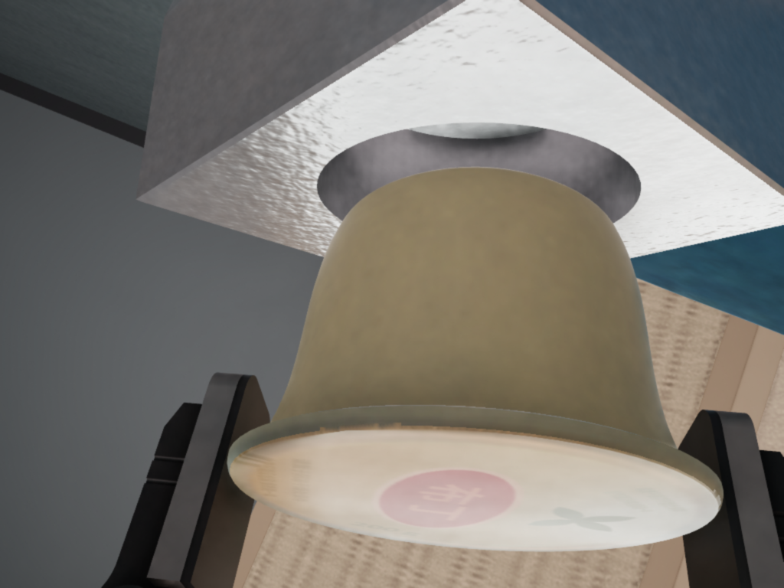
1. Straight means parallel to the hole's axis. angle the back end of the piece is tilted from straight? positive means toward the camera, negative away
+14°
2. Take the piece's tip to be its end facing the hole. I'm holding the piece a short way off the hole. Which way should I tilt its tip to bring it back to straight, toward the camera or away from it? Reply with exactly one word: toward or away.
toward
